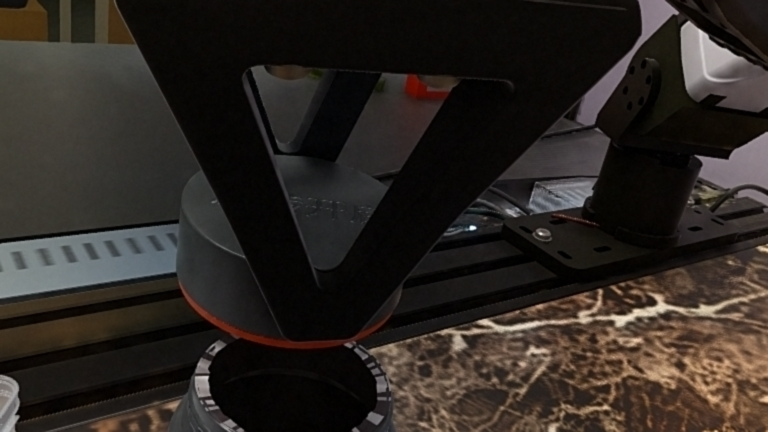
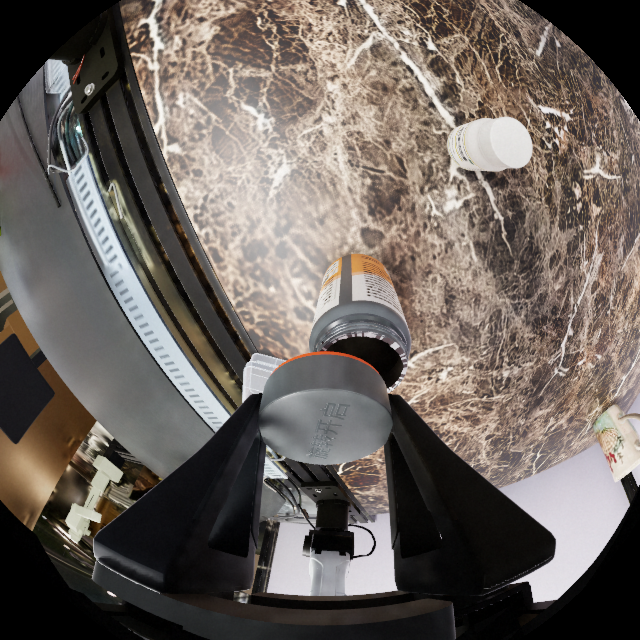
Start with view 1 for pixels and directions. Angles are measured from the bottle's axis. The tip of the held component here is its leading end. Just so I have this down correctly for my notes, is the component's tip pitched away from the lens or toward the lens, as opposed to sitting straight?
Away
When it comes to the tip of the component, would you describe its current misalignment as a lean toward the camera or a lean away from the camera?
Away
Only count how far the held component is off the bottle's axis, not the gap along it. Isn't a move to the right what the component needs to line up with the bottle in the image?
Yes
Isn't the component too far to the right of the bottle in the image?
No
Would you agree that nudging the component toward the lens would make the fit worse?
No
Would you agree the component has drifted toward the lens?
No
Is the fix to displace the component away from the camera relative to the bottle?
No
